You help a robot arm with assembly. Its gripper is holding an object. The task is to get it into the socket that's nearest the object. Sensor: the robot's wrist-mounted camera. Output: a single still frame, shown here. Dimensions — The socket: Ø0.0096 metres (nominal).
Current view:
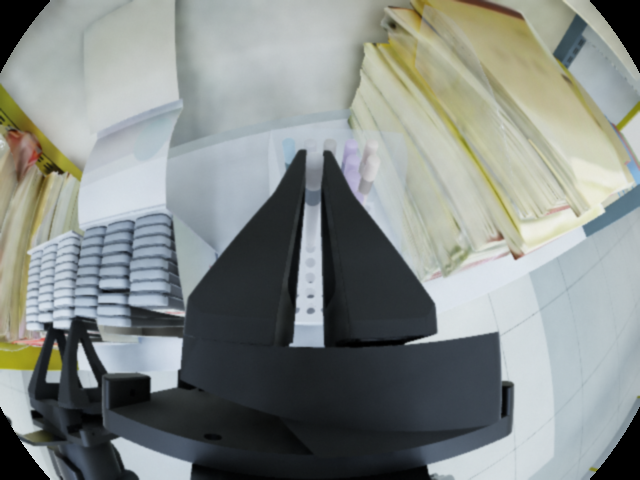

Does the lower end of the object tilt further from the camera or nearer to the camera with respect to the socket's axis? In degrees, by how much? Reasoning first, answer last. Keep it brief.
If it were straight, the object would be seen about 20° from end-on
It's seen about 14° from end-on
Its back end leans 20 - 14 = 6° nearer to the camera, so its lower end points further from the camera
=> 6° further

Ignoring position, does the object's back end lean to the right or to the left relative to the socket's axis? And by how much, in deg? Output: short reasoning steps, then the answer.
Lower end at (310, 243)
50 mm back along its center line: (311, 226)
If it were straight, that would be at (309, 220)
The difference has a component of 1.8 px to the right
At about 1.4 px/mm, that's 1.8 / 1.4 = 1.3 mm
Its back end leans asin(1.3 / 50) = 1° that way, so its lower end points to the left
=> 1° right

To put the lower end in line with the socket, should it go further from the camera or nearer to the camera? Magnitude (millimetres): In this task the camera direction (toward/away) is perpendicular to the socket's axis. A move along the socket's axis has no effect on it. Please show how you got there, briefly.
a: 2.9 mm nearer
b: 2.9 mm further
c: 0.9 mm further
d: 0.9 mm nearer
Lower end at (310, 243), socket at (310, 247)
Gap along the axis ≈ 3.3 mm
Pushed straight in, it lands at (310, 245)
Its miss has a component of 3.0 px further from the camera
Scale that way ≈ 1.03 px/mm
Offset = 3.0 / 1.03 = 2.9 mm
=> a

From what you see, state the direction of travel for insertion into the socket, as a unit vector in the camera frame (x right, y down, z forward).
[-0.02, 0.35, 0.94]

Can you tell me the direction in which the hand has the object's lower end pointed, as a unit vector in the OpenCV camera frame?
[-0.05, 0.26, 0.97]
